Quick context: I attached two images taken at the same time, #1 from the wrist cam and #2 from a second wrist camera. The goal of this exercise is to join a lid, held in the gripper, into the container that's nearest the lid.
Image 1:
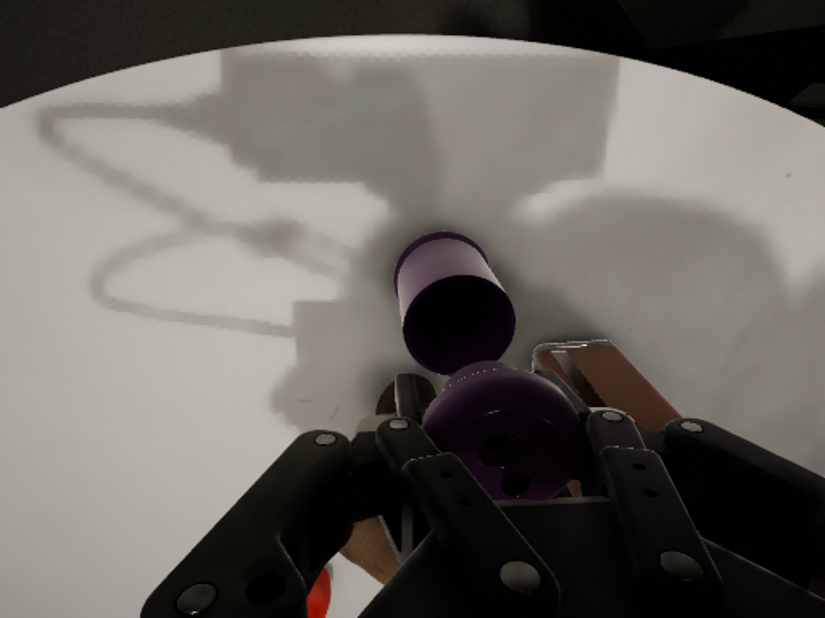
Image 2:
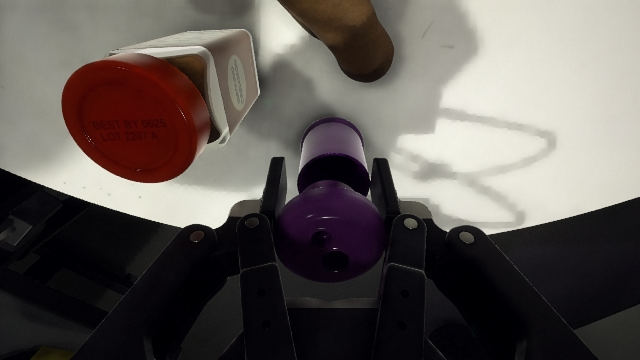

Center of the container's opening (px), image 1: (459, 328)
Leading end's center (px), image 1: (484, 399)
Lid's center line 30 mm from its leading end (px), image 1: (506, 465)
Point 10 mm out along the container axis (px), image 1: (464, 340)
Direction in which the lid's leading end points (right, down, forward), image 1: [-0.05, -0.41, 0.91]
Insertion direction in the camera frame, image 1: [-0.07, -0.41, 0.91]
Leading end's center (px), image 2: (328, 206)
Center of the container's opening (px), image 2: (333, 185)
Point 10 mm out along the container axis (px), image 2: (333, 195)
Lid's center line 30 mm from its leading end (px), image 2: (330, 252)
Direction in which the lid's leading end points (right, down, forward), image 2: [0.00, -0.53, 0.85]
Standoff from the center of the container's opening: 32.7 mm
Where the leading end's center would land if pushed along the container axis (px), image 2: (328, 171)
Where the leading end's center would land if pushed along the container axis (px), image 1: (466, 350)
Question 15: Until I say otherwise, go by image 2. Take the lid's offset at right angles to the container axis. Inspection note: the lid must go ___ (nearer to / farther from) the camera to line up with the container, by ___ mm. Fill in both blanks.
Farther from, 9.6 mm
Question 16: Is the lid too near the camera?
Yes
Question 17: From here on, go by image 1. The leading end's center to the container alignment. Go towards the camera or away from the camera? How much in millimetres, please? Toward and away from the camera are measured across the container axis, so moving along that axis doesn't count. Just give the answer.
Towards, 10.0 mm
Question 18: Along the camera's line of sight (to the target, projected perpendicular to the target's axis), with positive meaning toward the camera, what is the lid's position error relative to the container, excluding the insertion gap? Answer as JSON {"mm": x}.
{"mm": -10.0}
